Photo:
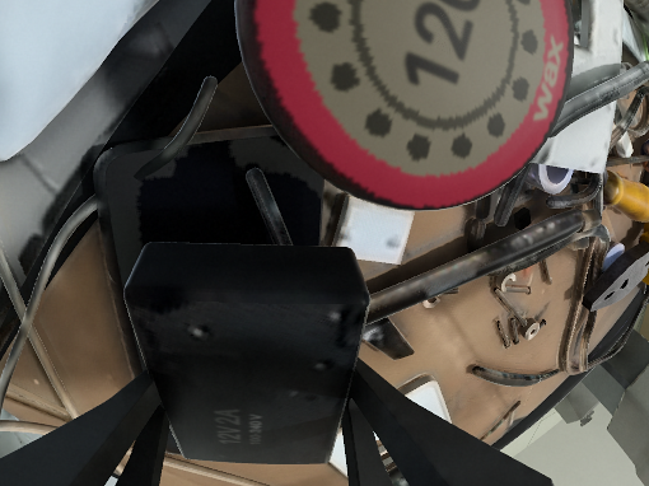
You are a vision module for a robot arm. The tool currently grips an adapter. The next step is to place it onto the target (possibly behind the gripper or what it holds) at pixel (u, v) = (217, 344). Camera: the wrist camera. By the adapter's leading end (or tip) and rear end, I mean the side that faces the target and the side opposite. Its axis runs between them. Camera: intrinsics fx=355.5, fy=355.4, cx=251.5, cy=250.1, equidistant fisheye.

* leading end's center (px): (258, 360)
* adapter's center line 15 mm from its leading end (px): (257, 398)
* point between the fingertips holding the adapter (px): (256, 371)
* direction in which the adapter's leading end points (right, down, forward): [0.02, -0.56, 0.83]
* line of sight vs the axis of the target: 39°
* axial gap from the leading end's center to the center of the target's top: 22.6 mm
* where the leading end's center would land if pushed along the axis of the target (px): (251, 321)
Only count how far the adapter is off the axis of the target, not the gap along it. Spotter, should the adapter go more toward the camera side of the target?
No
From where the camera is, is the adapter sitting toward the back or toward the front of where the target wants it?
front
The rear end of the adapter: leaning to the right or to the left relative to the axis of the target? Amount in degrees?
7° left
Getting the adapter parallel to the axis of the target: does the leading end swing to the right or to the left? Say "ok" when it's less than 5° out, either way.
left
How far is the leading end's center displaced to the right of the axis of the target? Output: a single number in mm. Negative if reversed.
14.0
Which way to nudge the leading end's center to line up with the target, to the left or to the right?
left
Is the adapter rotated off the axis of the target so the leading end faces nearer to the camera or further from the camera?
nearer
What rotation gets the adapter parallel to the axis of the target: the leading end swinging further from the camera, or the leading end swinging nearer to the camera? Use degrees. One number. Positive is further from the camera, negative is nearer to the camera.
10
